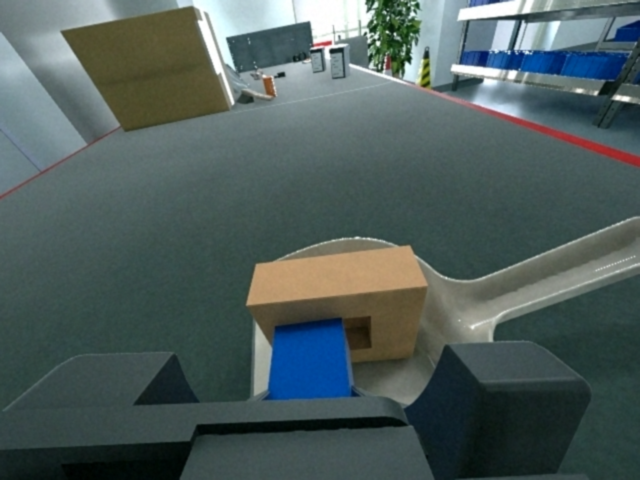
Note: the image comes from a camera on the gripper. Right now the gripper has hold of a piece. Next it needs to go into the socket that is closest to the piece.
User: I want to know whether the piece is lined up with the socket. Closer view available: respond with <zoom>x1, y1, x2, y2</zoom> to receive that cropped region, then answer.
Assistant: <zoom>250, 260, 440, 450</zoom>
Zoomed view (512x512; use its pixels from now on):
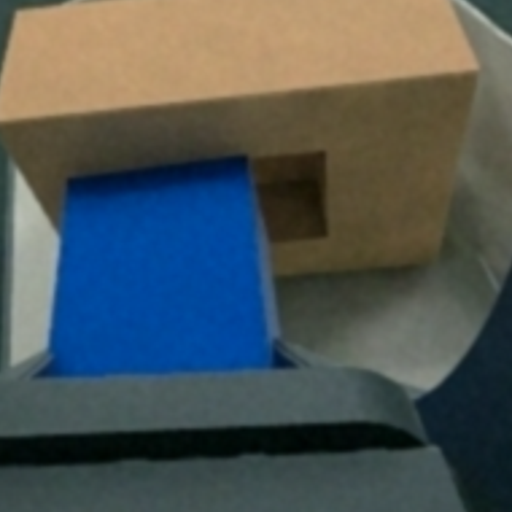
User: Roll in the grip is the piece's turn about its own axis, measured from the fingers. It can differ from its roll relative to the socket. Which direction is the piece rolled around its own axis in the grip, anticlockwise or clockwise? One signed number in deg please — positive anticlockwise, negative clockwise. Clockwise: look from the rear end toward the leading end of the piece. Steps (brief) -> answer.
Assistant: Across its leading end, its midline runs from (92, 220) to (258, 199)
Square in the fingers, that would run from (88, 212) to (258, 208)
So it's rolled about 12° anticlockwise
Answer: 12
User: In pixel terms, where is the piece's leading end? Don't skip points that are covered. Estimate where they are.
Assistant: (174, 210)
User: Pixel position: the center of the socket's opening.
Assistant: (240, 206)
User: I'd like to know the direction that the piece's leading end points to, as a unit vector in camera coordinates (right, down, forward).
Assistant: [-0.03, -0.65, 0.76]
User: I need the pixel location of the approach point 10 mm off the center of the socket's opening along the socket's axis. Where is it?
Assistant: (243, 244)
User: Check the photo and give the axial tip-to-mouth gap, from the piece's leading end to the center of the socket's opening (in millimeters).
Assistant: 0.8
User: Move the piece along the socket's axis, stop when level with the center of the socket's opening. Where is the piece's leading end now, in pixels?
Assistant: (174, 207)
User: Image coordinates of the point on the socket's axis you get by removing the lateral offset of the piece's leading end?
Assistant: (240, 209)
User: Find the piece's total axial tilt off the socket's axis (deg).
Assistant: 1
